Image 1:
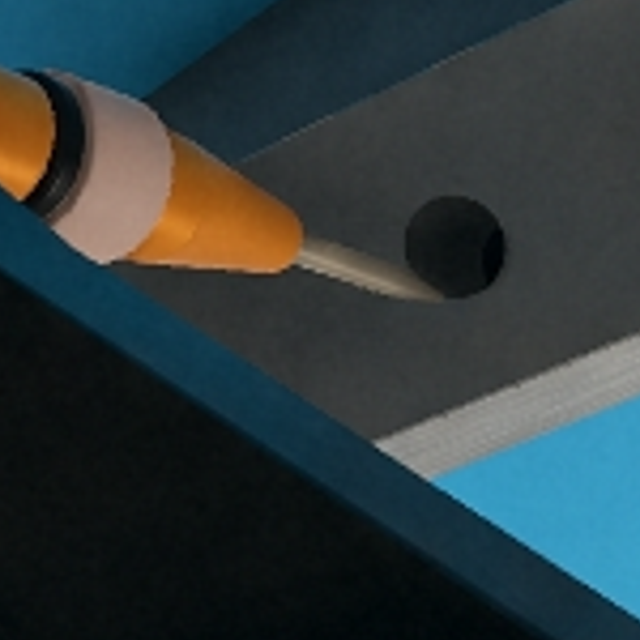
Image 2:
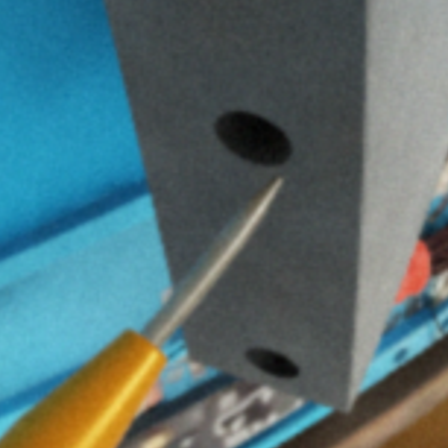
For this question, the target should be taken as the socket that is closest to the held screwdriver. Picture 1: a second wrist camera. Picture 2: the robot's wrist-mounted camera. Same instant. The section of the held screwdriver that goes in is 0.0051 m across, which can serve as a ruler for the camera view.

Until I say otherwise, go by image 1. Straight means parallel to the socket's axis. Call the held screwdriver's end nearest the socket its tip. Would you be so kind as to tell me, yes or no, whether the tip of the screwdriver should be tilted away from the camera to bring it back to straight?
Yes
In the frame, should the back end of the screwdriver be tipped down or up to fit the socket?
down
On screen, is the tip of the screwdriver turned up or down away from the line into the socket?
down
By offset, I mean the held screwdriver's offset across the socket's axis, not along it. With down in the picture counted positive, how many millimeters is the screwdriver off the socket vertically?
3.7 mm
